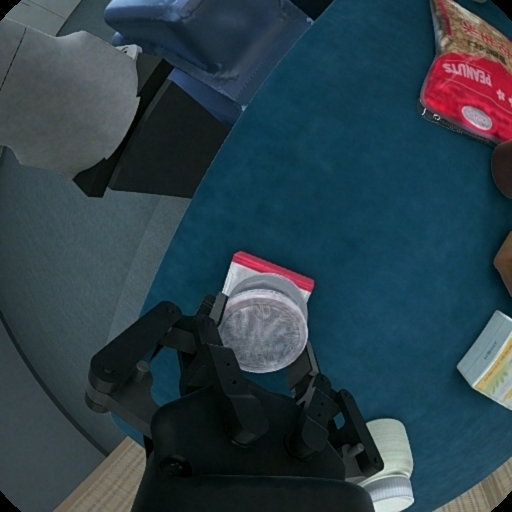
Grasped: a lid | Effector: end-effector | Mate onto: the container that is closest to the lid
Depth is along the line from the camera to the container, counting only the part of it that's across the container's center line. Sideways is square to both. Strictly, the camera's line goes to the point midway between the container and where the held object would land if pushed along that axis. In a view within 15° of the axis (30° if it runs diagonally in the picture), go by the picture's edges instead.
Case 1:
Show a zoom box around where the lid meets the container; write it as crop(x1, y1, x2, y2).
crop(190, 230, 360, 400)
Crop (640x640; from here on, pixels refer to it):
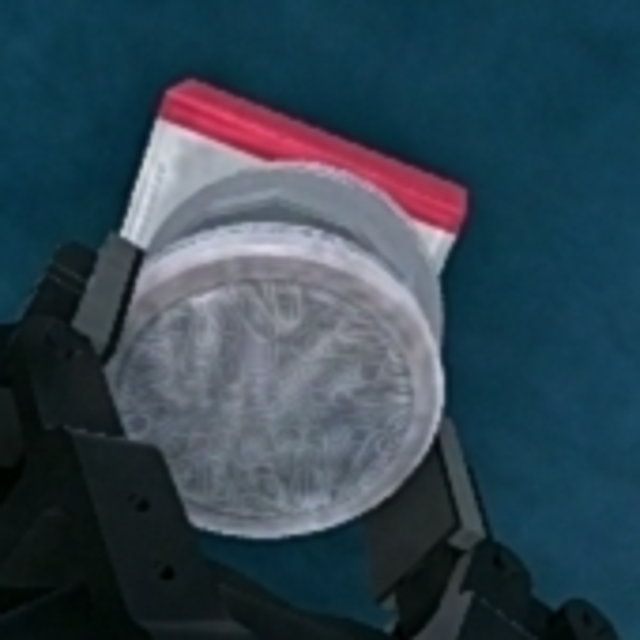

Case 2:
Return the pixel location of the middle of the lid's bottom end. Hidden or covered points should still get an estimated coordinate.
(264, 379)

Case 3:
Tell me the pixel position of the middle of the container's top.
(274, 339)

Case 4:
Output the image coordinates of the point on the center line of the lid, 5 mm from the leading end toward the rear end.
(263, 394)

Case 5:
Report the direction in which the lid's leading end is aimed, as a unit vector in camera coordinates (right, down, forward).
[0.02, -0.26, 0.97]

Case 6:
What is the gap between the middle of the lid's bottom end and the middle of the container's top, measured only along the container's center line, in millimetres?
9.3 mm

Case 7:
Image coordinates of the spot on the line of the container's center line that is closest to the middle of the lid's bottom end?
(263, 359)

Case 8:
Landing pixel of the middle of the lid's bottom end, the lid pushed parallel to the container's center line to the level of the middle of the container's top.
(275, 358)

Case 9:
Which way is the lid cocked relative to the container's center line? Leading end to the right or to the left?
left

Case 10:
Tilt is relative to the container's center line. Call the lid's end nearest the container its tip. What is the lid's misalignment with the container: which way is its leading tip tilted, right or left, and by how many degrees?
Left, 14 degrees

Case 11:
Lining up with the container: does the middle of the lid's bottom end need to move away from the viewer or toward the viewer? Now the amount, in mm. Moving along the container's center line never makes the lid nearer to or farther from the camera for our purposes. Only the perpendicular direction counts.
toward, 3.5 mm

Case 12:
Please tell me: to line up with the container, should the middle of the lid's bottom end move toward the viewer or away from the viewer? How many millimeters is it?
toward, 3.5 mm
